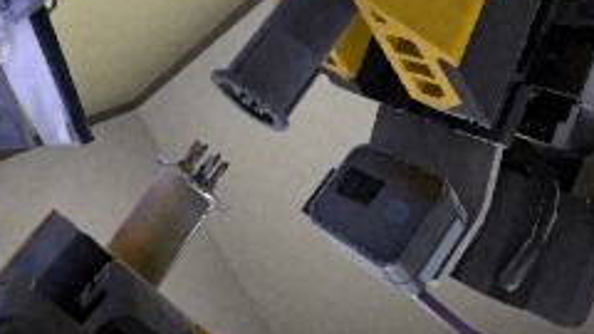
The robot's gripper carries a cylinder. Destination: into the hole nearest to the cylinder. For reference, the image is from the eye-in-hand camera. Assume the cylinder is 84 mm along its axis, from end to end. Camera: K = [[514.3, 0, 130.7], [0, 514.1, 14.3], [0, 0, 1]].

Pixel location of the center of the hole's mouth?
[246, 103]
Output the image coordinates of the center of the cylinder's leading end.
[213, 152]
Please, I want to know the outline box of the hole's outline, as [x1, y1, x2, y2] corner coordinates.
[220, 82, 274, 124]
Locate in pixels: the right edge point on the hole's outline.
[273, 124]
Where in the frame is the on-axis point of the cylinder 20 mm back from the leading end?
[178, 200]
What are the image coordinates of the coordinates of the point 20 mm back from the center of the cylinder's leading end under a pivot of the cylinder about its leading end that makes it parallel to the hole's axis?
[177, 199]
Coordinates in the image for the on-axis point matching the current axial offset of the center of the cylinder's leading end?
[213, 146]
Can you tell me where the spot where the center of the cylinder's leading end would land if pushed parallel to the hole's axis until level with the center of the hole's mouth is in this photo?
[244, 111]
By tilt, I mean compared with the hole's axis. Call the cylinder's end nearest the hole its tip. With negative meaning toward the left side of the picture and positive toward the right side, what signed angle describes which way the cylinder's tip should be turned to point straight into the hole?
+2°
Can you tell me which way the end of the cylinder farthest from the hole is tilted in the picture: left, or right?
Right
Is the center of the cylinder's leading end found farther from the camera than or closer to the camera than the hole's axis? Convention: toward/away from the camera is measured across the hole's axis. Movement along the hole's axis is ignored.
farther
